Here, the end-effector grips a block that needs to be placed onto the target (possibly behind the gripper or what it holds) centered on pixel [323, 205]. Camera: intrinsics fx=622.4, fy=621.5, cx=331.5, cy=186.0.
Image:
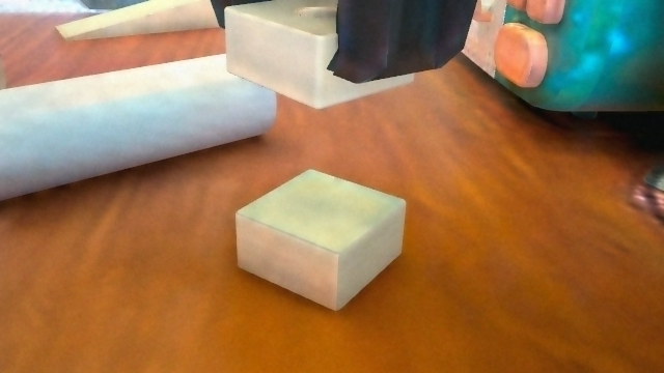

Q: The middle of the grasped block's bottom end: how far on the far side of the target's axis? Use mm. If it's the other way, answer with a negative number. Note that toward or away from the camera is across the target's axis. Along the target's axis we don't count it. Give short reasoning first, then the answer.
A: Lower end at (319, 77), target at (323, 205)
Gap along the axis ≈ 28.7 mm
Pushed straight on, it lands at (317, 190)
Its miss has a component of 14.2 px to the far side
Scale that way ≈ 1.96 px/mm
Offset = 14.2 / 1.96 = 7.2 mm
So: +7.2
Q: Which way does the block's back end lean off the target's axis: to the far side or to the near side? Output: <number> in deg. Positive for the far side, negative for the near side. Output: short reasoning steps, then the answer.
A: If it were straight, the block would be seen about 73° from end-on
It's seen about 72° from end-on
Its back end leans 73 - 72 = 1° to the near side, so its lower end points to the far side
So: -1
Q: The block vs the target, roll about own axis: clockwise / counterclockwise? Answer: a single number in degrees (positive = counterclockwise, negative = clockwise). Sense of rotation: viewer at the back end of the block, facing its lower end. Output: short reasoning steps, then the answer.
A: Across its lower end, its midline runs from (267, 90) to (365, 66)
Matched to the target, that would run from (278, 94) to (354, 63)
So it's rolled about 12° clockwise
So: -12
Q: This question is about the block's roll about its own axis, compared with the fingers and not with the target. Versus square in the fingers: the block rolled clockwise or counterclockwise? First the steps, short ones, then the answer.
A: Across its lower end, its midline runs from (267, 90) to (365, 66)
Square in the fingers, that would run from (265, 89) to (367, 67)
So it's rolled about 3° counterclockwise
So: counterclockwise
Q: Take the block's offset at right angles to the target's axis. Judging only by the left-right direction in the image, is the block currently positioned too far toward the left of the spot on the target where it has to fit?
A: Yes
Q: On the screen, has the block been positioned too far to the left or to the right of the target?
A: It has been positioned too far to the left.
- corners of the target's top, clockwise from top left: (232, 211), (309, 166), (409, 199), (340, 254)
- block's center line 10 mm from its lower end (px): (321, 33)
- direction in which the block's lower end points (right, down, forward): [-0.04, 0.89, 0.46]
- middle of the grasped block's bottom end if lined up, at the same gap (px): (326, 87)
